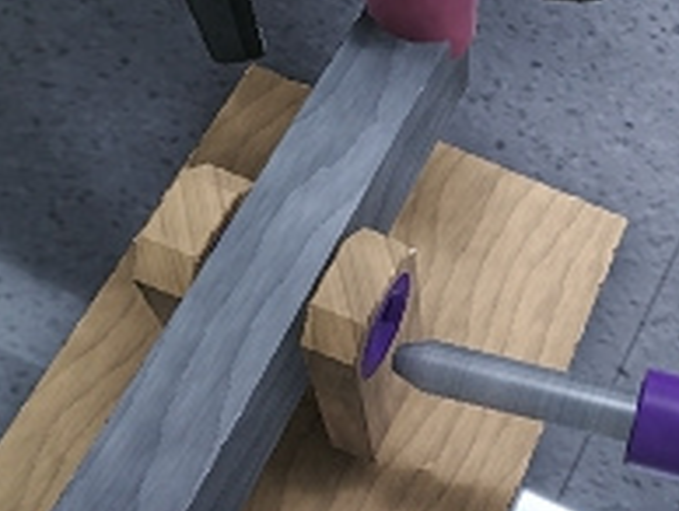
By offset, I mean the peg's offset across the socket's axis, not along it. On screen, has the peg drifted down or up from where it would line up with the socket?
Down
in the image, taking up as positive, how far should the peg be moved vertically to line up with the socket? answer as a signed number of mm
+3.8 mm
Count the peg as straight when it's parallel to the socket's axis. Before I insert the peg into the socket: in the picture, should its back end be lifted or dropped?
Dropped
